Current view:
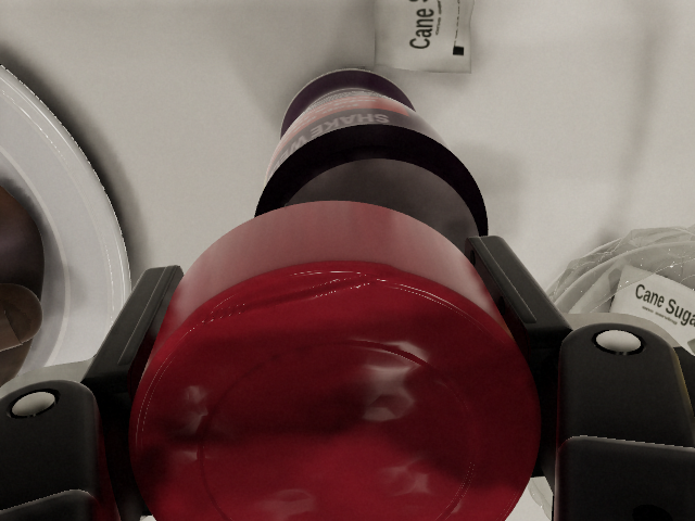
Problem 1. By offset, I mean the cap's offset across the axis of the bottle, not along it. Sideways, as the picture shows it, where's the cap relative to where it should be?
Too far left
